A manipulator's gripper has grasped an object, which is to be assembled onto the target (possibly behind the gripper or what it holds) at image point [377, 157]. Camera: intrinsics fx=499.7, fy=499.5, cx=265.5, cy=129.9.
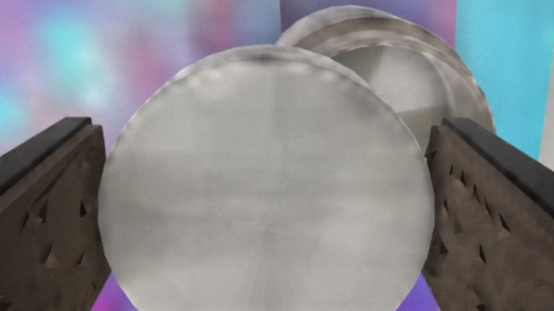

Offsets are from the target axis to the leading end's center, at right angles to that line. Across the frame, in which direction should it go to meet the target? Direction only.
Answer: right
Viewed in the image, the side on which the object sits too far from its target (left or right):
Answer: Left
